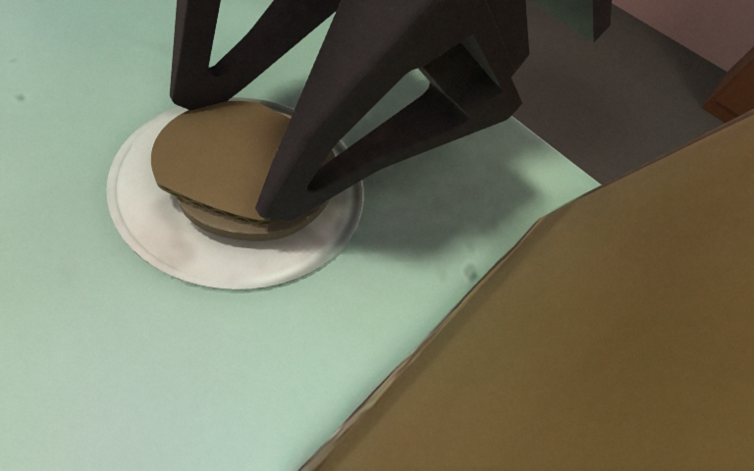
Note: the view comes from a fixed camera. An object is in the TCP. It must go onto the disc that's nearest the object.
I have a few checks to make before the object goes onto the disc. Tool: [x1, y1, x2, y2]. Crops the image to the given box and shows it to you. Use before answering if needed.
[130, 10, 450, 330]
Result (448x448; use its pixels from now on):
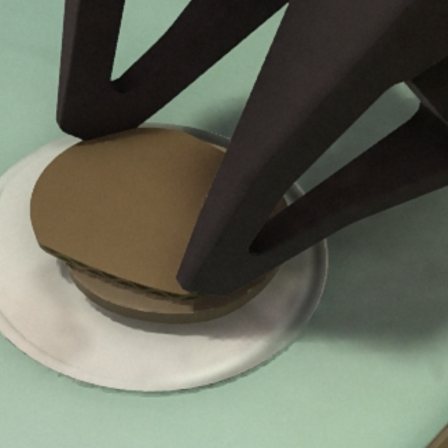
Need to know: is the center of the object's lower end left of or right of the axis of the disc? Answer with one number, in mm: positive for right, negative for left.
-5
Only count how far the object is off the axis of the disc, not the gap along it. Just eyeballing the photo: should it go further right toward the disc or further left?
It should go further right.
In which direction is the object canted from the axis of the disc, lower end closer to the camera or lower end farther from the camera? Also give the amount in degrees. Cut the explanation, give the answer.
1 degree farther
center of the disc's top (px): (176, 216)
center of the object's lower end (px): (156, 212)
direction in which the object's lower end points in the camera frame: [-0.22, 0.54, 0.81]
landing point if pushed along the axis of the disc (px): (156, 216)
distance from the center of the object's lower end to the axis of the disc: 5 mm
